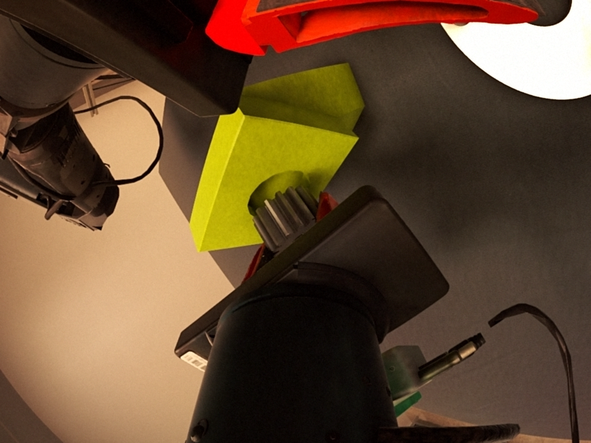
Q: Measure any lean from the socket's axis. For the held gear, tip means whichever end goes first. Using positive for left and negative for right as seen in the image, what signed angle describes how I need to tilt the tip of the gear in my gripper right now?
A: -3°
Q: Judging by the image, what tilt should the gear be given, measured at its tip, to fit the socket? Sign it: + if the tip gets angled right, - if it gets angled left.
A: 3°
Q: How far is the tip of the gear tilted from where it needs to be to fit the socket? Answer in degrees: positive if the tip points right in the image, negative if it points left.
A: -3°
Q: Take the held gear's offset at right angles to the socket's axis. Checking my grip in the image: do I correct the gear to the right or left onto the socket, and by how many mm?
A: Right, 2.9 mm
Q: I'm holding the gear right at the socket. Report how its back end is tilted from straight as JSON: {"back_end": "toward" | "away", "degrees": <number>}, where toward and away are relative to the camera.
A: {"back_end": "away", "degrees": 7}
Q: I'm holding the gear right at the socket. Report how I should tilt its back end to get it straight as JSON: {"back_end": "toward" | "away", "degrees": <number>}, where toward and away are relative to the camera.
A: {"back_end": "toward", "degrees": 7}
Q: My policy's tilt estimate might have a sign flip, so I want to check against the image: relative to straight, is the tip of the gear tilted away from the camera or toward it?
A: The tip is tilted toward the camera.
